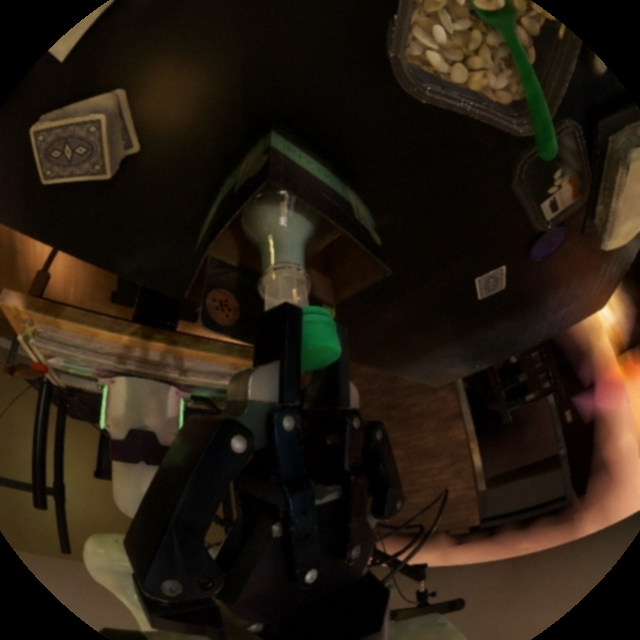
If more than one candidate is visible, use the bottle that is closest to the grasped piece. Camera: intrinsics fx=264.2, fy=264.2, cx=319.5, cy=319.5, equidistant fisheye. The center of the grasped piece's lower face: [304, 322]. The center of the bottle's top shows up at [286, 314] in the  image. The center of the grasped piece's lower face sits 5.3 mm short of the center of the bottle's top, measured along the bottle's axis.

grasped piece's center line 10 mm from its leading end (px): [308, 342]
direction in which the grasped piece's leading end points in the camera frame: [-0.19, -0.82, 0.53]
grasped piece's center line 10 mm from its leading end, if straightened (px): [306, 343]
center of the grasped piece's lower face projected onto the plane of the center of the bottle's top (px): [303, 312]

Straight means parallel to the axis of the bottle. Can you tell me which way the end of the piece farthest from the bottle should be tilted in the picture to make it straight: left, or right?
Left

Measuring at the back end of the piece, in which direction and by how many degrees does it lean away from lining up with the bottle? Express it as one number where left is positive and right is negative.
-4°

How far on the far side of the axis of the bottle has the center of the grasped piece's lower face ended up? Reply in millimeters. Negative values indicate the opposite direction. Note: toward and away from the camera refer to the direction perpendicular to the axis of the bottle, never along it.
0

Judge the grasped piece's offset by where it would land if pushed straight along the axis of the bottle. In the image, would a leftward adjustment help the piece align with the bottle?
Yes

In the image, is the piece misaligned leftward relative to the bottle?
No

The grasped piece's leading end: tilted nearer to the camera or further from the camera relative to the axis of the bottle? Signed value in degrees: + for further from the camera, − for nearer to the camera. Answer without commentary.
+3

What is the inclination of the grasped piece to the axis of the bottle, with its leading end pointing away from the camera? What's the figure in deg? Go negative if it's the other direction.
+3
